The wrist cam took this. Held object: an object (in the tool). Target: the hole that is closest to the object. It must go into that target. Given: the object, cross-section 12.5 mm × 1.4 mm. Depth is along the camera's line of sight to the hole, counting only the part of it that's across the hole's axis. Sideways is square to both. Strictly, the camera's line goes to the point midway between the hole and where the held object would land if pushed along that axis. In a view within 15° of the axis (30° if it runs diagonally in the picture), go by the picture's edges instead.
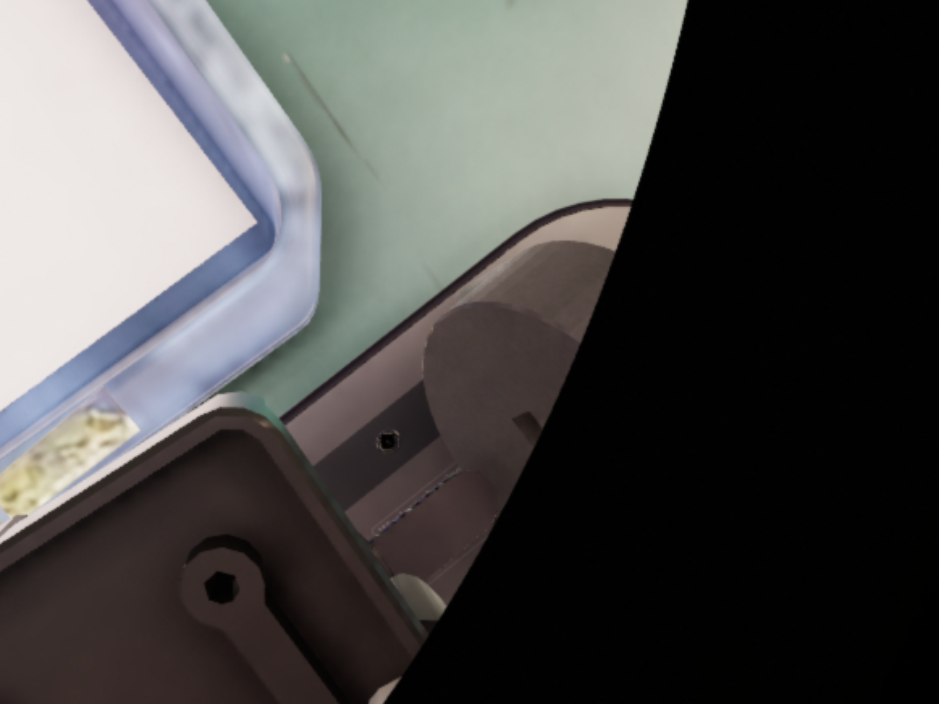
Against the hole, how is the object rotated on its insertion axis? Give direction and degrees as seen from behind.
Clockwise 8.0°

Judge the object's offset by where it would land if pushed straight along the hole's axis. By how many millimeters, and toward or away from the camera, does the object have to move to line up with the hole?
11 mm toward the camera.

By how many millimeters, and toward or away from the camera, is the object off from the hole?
11 mm away from the camera.

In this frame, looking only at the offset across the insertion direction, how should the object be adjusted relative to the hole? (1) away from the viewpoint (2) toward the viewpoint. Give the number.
2

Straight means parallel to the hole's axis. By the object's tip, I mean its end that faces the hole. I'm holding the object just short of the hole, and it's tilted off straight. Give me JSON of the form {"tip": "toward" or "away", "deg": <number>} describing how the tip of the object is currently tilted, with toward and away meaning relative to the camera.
{"tip": "toward", "deg": 5.2}

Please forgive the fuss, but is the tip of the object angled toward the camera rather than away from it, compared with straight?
Yes

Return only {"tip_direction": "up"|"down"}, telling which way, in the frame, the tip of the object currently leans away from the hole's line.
{"tip_direction": "down"}

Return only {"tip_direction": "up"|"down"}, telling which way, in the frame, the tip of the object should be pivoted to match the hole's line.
{"tip_direction": "up"}
